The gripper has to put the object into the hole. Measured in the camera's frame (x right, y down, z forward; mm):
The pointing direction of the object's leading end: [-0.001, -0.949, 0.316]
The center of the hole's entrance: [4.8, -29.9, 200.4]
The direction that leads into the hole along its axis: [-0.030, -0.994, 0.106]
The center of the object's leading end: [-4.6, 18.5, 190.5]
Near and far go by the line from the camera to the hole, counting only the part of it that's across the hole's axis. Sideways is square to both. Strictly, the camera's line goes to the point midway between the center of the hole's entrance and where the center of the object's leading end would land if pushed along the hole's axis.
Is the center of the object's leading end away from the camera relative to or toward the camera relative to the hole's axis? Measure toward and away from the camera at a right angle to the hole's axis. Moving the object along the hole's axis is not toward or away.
Toward
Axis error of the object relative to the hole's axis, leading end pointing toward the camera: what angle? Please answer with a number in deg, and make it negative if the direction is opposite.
-12.3
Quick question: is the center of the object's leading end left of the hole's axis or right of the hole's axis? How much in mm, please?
Left, 11 mm
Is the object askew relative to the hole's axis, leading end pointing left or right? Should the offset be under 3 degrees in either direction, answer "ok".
ok
